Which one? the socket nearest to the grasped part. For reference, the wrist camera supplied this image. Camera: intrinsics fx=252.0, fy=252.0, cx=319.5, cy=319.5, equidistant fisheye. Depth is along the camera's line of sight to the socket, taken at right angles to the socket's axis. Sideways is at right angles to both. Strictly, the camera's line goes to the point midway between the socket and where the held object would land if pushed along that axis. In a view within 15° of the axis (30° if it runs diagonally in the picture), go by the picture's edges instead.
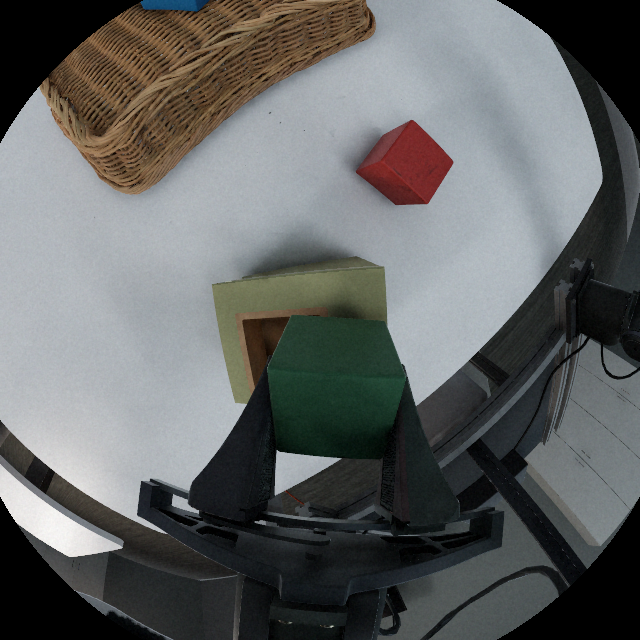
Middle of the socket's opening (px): (284,356)
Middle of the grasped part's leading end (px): (335,357)
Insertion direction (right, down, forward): [0.16, -0.23, 0.96]
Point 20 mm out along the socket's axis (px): (274,369)
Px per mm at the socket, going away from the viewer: 1.4
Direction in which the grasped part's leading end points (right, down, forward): [0.09, -0.39, 0.91]
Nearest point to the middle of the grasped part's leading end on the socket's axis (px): (279,363)
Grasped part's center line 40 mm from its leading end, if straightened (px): (325,393)
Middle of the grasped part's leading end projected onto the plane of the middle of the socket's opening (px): (337,351)
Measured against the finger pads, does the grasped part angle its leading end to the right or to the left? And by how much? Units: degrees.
0 degrees
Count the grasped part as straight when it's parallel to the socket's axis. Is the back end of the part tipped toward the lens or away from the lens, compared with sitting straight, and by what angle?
Away from the lens, 7°
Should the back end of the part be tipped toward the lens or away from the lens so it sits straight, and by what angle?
Toward the lens, 7°
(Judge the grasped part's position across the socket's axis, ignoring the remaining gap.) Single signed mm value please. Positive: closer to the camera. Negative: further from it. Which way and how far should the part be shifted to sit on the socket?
-20.3
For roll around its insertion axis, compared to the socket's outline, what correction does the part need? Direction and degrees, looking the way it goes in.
Counterclockwise 9°
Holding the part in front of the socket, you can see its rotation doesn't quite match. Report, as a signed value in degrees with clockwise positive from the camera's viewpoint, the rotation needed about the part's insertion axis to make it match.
-9 degrees
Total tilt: 11 degrees
